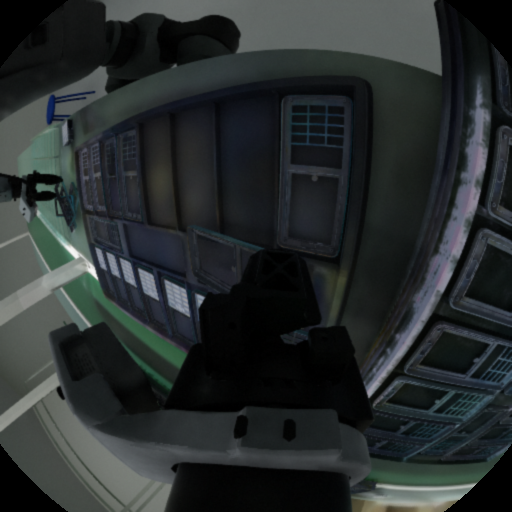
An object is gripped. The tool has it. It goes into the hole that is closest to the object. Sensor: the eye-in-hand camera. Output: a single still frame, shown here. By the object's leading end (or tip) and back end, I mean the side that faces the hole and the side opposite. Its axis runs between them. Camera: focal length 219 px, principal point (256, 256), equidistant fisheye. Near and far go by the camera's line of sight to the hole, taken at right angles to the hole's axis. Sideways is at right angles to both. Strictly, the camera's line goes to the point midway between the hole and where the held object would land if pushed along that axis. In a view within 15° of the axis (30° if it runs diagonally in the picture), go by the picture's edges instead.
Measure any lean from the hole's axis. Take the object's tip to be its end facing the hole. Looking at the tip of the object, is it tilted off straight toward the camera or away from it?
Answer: Toward

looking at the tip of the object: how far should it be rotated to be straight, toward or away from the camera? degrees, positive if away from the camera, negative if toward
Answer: +12°

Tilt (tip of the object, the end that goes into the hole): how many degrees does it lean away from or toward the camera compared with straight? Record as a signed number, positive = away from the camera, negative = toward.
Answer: -12°

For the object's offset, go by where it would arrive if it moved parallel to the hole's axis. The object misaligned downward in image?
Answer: No

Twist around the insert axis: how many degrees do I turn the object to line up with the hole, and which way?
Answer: 2°, clockwise

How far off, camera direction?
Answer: 30 mm too close to the camera.

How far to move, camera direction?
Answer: 30 mm away from the camera.

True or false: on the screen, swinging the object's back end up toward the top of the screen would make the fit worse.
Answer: True

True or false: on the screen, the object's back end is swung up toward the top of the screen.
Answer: True

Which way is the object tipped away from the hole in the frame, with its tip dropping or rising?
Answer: dropping
